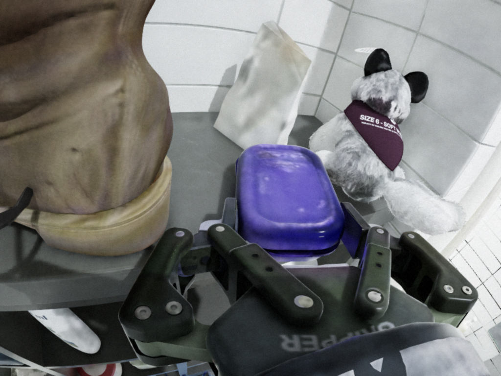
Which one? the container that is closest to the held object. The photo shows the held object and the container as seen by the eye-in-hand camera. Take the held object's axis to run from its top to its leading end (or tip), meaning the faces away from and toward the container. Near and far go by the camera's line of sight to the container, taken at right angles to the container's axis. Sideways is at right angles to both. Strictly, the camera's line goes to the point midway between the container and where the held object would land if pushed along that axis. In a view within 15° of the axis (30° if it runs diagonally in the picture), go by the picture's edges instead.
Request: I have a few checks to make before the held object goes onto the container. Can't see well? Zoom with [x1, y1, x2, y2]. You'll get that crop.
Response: [180, 70, 400, 290]
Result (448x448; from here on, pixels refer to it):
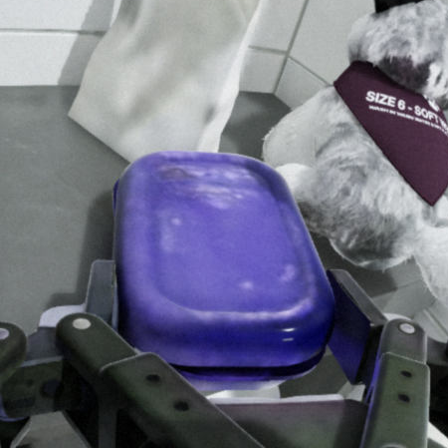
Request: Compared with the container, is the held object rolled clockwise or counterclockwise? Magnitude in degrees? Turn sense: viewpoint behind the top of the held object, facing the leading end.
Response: 6.4° clockwise
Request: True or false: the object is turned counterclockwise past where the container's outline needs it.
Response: False
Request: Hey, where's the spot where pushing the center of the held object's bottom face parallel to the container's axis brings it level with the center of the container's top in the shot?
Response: [208, 260]
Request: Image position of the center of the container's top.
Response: [213, 254]
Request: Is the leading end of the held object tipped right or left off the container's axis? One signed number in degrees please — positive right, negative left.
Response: 9.4
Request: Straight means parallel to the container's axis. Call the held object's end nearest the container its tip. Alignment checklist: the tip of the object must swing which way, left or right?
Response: left
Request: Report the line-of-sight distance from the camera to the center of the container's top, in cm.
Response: 19.0 cm
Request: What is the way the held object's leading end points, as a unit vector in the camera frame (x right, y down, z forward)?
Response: [-0.06, 0.78, 0.62]
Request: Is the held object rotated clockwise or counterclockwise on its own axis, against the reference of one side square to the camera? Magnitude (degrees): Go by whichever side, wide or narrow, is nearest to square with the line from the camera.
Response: 13.1° counterclockwise
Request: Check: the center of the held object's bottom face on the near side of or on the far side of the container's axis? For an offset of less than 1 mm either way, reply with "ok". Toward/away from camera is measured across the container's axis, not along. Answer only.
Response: near side
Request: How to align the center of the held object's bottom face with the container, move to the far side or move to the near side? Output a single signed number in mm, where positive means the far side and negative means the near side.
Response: 4.5
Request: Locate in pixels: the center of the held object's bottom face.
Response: [214, 244]
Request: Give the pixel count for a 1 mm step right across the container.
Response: 2.7
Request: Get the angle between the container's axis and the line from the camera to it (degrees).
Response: 52.1
